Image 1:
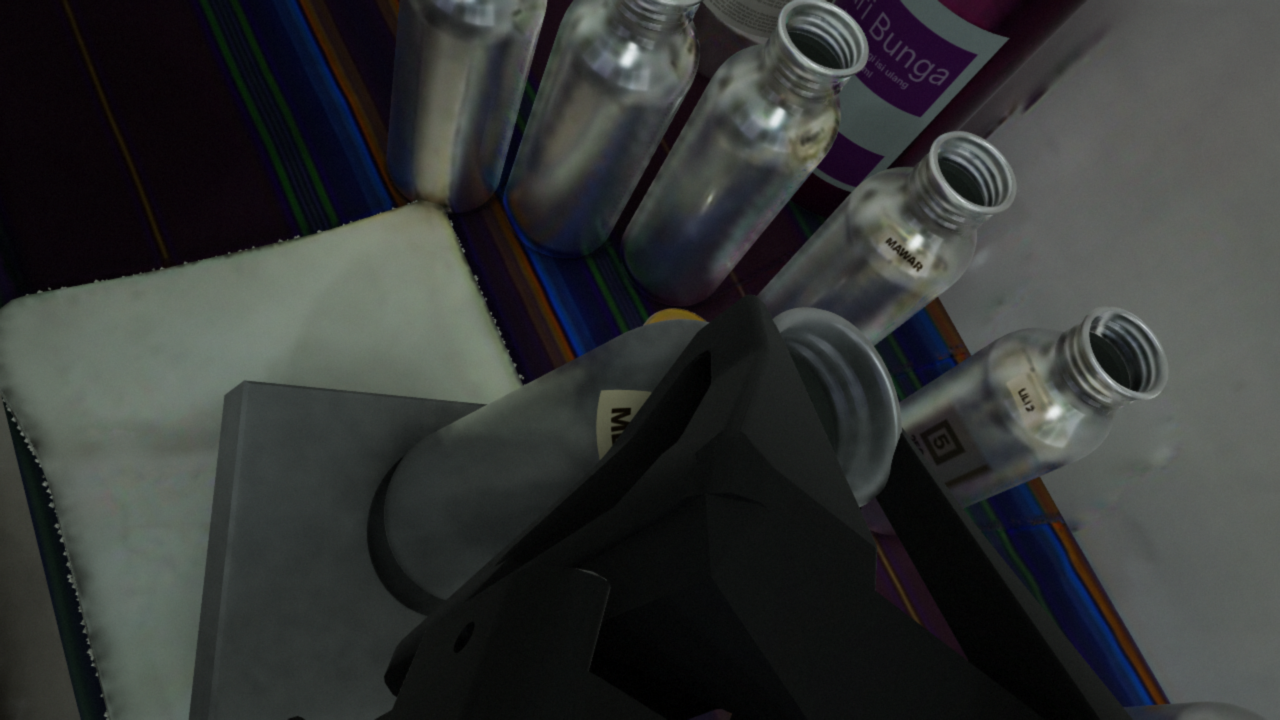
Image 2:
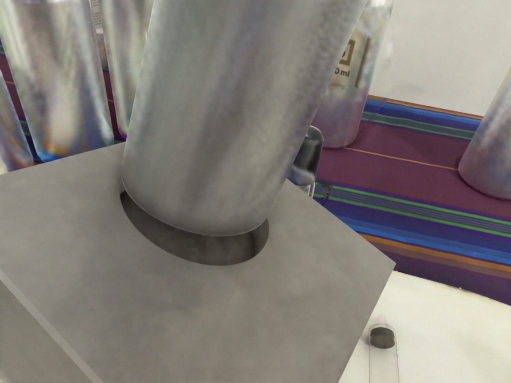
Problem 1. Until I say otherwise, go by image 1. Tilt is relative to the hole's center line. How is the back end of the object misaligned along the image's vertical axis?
Tilted up
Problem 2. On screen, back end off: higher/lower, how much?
Higher, 7°
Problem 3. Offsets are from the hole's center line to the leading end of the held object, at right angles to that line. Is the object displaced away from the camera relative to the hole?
Yes
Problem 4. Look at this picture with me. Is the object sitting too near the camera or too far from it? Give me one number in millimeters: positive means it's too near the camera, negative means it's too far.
-2.3 mm
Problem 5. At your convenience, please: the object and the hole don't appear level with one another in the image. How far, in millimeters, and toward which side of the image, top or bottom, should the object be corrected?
Toward the bottom, 3.9 mm
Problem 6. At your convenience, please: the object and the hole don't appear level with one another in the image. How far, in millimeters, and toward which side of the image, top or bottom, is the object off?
Toward the top, 3.9 mm
